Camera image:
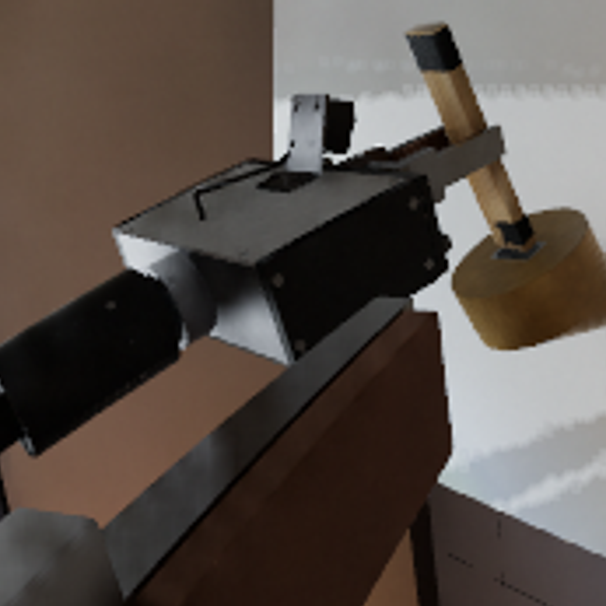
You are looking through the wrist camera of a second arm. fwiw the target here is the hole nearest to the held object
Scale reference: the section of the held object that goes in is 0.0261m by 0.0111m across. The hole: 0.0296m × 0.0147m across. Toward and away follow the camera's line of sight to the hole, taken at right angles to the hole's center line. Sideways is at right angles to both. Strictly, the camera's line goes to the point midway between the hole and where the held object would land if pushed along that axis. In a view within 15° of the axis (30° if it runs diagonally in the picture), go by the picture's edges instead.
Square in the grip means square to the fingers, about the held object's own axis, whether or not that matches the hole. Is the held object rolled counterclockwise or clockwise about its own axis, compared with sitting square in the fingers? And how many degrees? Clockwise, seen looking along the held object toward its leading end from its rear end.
Hard to tell from this view: somewhere between 14° clockwise and 22° counterclockwise. A closer look or another angle would help.
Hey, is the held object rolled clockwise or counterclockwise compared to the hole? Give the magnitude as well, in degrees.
Unclear from this view: somewhere between 25° clockwise and 10° counterclockwise. A closer look or another angle would help.
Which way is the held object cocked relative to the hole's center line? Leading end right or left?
left
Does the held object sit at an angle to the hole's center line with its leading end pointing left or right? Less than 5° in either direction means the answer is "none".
none
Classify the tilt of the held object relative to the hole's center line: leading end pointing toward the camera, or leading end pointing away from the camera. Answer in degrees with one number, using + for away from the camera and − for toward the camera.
+8
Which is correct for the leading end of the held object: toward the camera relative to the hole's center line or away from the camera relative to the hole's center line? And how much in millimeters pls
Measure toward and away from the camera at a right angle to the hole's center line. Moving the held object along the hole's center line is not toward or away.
Can't tell exactly from this view: somewhere between 14.0 mm toward and 6.0 mm away. A closer look or another angle would help.
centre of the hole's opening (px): (517,250)
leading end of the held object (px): (516,244)
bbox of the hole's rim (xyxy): [495, 242, 541, 259]
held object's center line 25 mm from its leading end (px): (501,208)
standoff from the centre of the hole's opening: 3.1 mm
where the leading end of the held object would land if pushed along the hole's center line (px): (519,249)
